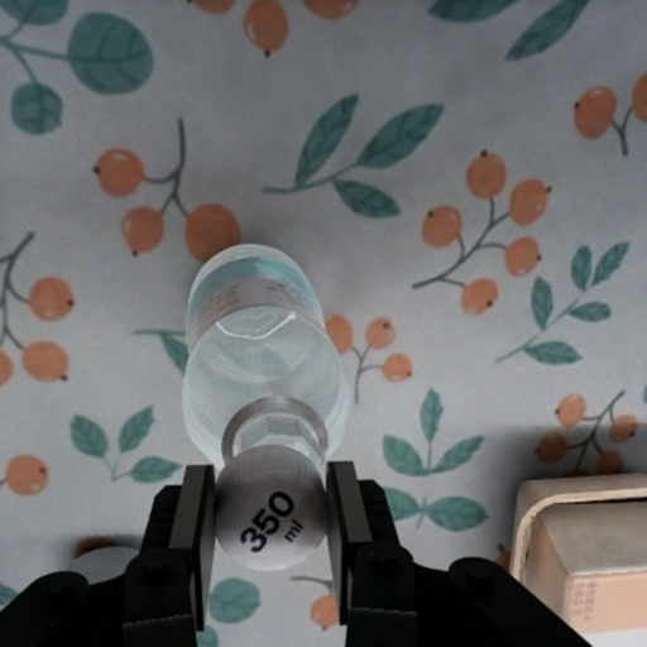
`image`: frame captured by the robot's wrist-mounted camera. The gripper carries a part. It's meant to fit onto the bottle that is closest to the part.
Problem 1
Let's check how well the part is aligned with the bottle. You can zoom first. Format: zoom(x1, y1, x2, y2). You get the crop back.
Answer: zoom(130, 390, 330, 590)
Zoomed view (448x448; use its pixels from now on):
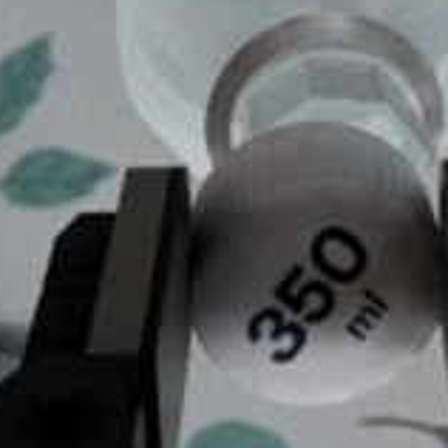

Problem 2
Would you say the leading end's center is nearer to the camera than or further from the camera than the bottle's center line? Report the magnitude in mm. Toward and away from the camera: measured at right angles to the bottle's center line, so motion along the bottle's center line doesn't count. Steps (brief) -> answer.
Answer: Leading end at (311, 231), bottle at (335, 180)
Gap along the axis ≈ 10.2 mm
Pushed straight on, it lands at (305, 187)
Its miss has a component of 2.0 px further from the camera
Scale that way ≈ 6.88 px/mm
Offset = 2.0 / 6.88 = 0.3 mm
Answer: 0.3 mm further

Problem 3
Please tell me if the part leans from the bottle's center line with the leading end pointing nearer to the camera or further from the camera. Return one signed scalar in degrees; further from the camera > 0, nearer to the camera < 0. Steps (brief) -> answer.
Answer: Leading end at (311, 231)
10 mm back along its center line: (317, 276)
If it were straight, that would be at (317, 279)
The difference has a component of 3.5 px nearer to the camera
At about 7.4 px/mm, that's 3.5 / 7.4 = 0.5 mm
Its tail end leans asin(0.5 / 10) = 3° that way, so its leading end points further from the camera
Answer: 3

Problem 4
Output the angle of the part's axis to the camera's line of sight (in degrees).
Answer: 30
